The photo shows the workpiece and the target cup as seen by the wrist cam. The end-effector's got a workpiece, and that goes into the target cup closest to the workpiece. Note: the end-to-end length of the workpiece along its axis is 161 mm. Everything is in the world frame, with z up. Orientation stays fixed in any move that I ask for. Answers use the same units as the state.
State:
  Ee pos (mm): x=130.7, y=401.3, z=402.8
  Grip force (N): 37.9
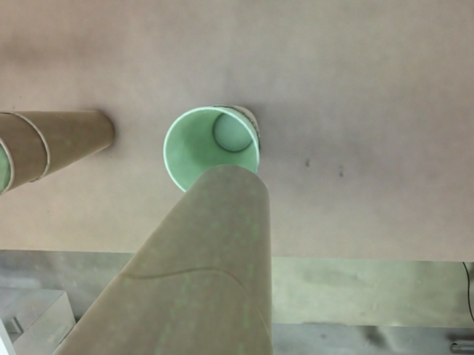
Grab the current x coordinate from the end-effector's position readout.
130.7 mm
